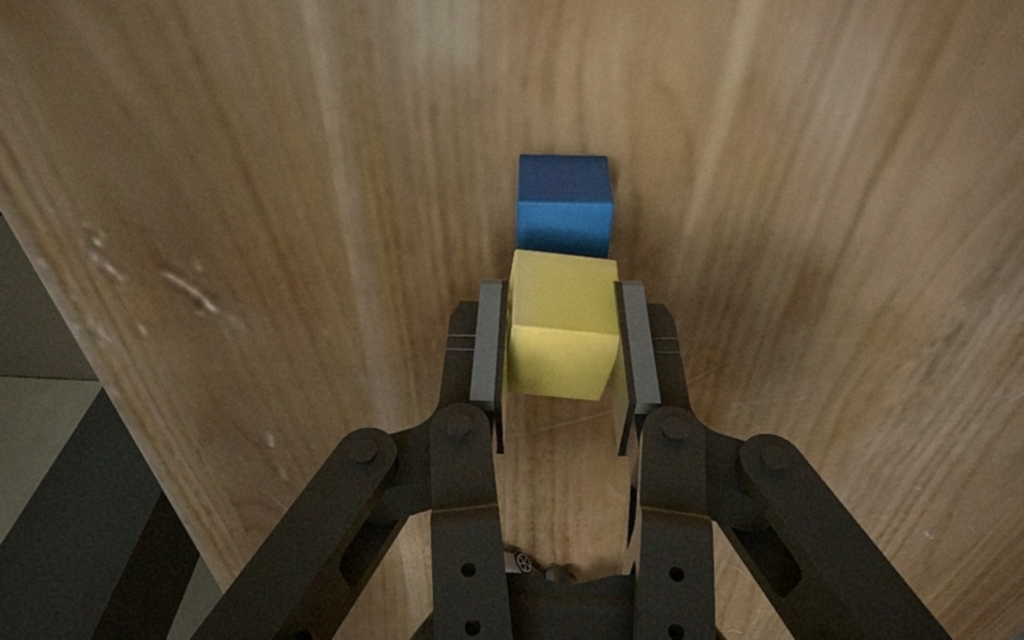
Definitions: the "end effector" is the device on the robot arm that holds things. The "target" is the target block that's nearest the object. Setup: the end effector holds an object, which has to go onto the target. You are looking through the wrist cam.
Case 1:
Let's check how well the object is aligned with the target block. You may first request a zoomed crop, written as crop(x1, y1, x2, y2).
crop(430, 120, 690, 380)
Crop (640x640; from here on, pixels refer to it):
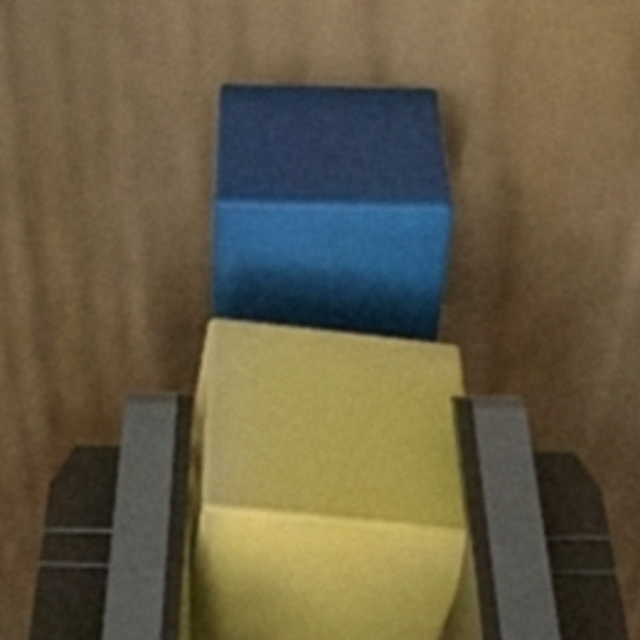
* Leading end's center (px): (313, 415)
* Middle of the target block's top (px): (326, 301)
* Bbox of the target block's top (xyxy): [209, 199, 456, 395]
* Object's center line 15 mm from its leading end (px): (315, 522)
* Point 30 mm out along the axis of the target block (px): (333, 486)
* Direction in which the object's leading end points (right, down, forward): [0.03, -0.75, 0.66]
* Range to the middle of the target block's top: 18.4 cm
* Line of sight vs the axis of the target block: 36 degrees
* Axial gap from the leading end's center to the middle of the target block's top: 11.2 mm
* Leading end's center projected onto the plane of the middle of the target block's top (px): (312, 351)
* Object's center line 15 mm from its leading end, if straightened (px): (315, 511)
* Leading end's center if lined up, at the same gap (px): (329, 365)

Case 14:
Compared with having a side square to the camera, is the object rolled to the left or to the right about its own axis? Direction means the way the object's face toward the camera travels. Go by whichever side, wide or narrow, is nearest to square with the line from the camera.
Right

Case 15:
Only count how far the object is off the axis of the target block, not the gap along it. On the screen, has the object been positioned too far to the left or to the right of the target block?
It has been positioned too far to the left.

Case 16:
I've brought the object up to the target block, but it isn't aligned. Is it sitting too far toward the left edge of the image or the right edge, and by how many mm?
The left edge, 1.8 mm

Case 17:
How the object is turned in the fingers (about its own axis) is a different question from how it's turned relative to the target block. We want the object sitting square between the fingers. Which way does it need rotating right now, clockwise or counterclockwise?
It needs rotating counterclockwise, by 8°.

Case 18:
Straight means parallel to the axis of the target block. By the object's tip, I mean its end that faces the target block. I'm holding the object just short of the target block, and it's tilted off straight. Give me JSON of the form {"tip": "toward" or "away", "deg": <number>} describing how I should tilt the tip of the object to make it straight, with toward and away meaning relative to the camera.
{"tip": "away", "deg": 6}

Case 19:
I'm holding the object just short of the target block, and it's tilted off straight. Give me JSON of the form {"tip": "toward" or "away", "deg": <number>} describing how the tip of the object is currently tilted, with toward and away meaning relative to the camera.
{"tip": "toward", "deg": 6}

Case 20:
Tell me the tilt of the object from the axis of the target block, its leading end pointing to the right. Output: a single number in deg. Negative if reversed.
0

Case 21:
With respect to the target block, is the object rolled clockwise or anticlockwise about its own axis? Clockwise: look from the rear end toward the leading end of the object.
Clockwise

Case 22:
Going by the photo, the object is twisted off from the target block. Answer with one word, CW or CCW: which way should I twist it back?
CCW

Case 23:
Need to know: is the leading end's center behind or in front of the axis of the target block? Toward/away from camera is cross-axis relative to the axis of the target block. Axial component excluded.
Behind

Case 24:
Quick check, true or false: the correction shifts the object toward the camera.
True
